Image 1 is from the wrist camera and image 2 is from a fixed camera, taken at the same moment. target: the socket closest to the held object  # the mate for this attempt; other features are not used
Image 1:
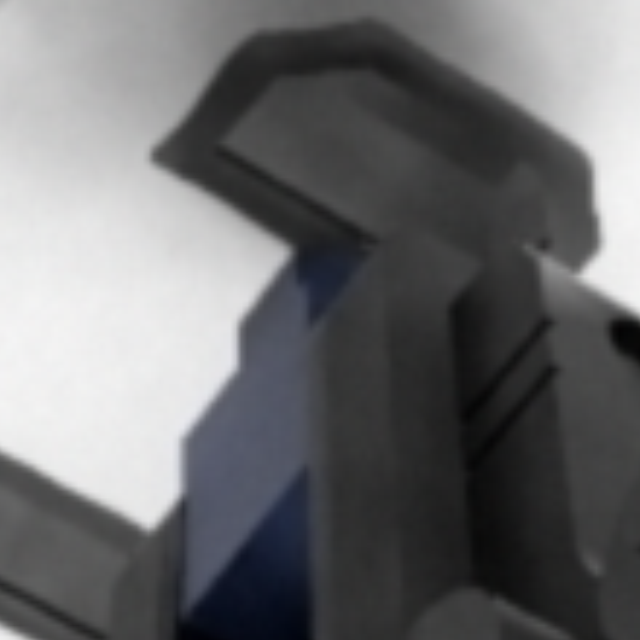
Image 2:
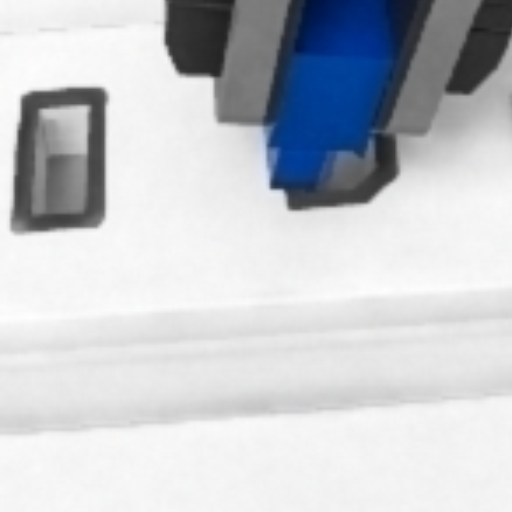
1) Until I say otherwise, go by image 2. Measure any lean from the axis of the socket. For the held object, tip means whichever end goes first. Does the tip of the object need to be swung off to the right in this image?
Yes.
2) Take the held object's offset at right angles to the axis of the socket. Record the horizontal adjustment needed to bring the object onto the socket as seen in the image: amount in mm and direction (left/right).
5.4 mm right
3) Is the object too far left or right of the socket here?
left
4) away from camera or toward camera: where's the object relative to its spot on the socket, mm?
toward camera, 5.0 mm
